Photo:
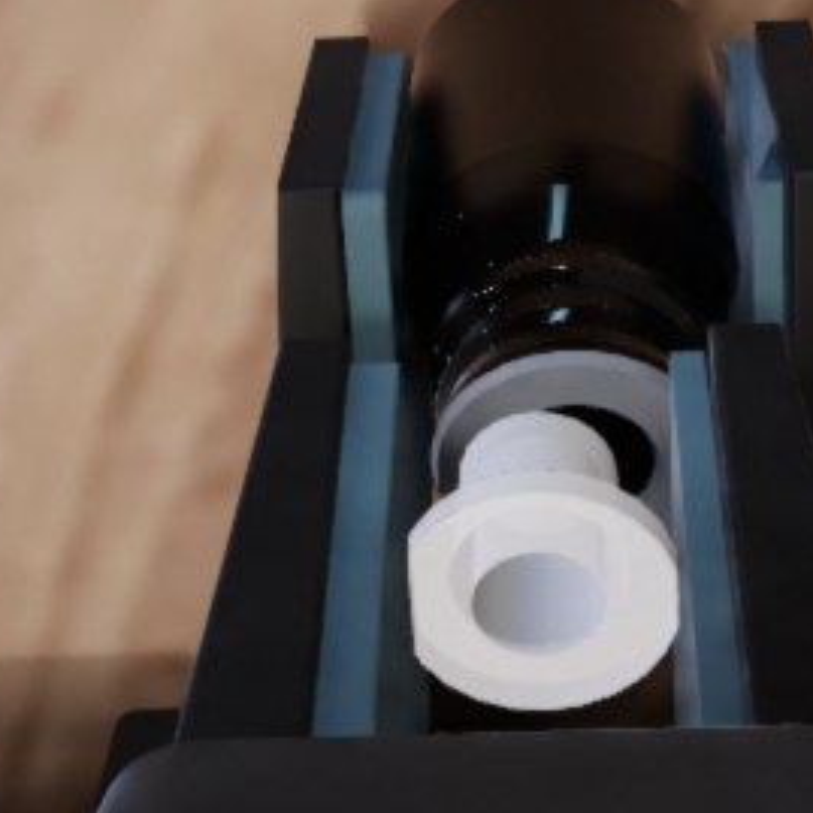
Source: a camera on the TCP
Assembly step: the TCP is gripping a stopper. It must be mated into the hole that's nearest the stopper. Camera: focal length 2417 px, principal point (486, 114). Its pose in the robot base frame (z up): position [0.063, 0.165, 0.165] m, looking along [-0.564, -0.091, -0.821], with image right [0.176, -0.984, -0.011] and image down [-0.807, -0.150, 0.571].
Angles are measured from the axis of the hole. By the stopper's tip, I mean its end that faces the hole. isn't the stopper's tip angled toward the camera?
no

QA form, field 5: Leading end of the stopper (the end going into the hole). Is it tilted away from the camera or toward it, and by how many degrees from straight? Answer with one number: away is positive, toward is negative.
5°

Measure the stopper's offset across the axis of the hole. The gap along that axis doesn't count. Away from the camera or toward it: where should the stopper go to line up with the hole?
Away from it

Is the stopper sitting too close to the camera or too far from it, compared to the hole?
Too close

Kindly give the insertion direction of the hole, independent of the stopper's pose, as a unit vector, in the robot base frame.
[0.00, 0.00, -1.00]

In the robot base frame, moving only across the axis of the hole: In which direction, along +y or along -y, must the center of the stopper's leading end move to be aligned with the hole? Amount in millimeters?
-y, 3 mm

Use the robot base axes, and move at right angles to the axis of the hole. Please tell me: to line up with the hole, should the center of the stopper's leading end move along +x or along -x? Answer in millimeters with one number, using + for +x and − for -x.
-4

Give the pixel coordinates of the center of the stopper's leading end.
(538, 473)

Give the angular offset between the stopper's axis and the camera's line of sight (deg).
39 deg

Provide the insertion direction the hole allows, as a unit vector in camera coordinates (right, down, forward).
[0.01, -0.57, 0.82]

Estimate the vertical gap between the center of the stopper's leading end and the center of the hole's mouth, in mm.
5 mm

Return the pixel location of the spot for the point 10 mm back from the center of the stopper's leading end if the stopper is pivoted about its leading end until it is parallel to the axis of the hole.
(539, 588)

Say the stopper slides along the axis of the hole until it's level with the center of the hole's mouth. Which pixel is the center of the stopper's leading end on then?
(537, 417)
